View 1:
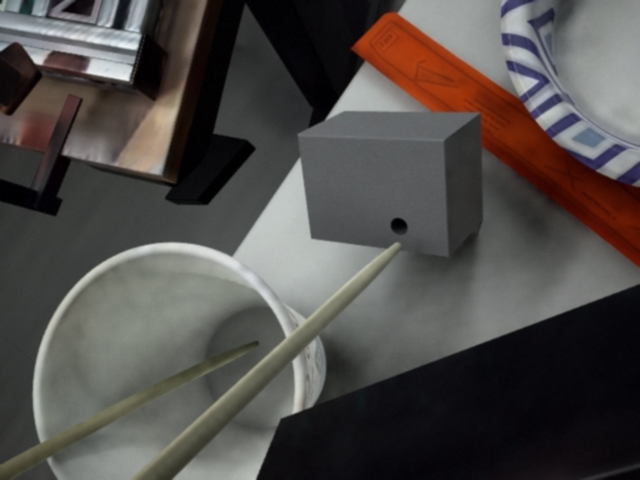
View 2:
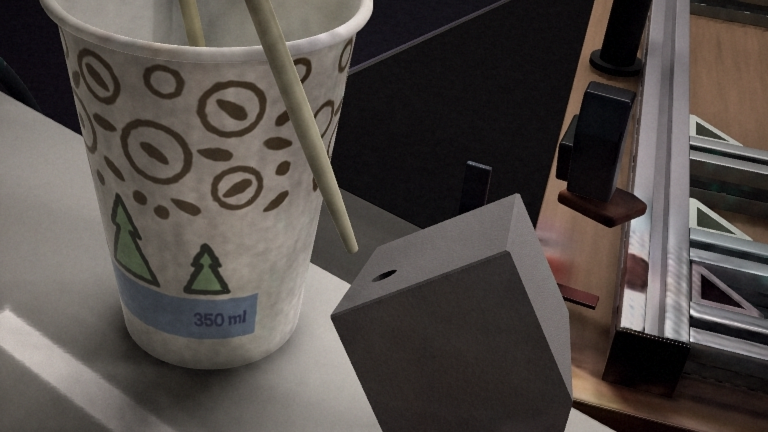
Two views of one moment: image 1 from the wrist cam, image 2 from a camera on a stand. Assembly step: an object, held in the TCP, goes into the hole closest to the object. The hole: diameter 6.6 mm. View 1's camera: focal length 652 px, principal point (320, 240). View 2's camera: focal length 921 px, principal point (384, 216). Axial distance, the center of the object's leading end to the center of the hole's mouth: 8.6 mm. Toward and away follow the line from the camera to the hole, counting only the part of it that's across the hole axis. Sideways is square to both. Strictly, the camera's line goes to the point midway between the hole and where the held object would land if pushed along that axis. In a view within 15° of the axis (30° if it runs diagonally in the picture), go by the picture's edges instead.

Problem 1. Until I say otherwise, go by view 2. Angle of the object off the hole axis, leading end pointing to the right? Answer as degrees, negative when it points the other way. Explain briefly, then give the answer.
Leading end at (353, 252)
50 mm back along its center line: (275, 44)
If it were straight, that would be at (262, 50)
The difference has a component of 14.1 px to the right
At about 4.55 px/mm, that's 14.1 / 4.55 = 3.1 mm
Its back end leans asin(3.1 / 50) = 4° that way, so its leading end points to the left
Final answer: -4
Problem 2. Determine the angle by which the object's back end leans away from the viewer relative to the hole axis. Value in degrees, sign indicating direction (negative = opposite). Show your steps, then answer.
If it were straight, the object would be seen about 80° from end-on
It's seen about 74° from end-on
Its back end leans 80 - 74 = 6° toward the viewer, so its leading end points away from the viewer
Final answer: -6
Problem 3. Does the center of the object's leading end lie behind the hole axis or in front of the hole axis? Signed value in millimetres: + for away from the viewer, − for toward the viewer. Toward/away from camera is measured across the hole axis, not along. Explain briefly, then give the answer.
View 2: leading end at (353, 252), hole at (384, 275)
View 1: leading end at (398, 245), hole at (399, 226)
Let g be the gap along the axis, d the offset away from view 2's camera, and s the offset to the right in view 2
s ≈ -4.3 mm
In view 2 it looks 7.9 mm out along the axis: 0.98 g + 0.21 d = 7.9
In view 1 it looks 4.7 mm out along the axis: 0.56 g + 0.74 d - 0.37 s = 4.7
Solving: g = 8.5 mm, d = -2.3 mm
Final answer: -2.3
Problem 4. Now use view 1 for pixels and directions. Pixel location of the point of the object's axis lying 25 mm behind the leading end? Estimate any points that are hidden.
(371, 271)
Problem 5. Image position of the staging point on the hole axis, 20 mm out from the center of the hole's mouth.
(373, 249)
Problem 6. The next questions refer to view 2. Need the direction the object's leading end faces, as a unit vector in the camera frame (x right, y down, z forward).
[0.33, 0.91, 0.26]
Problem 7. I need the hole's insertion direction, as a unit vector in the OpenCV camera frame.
[0.40, 0.91, 0.15]
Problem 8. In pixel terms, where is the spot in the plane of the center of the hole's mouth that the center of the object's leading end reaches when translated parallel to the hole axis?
(368, 285)
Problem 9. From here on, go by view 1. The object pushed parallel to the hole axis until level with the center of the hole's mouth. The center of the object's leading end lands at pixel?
(408, 236)
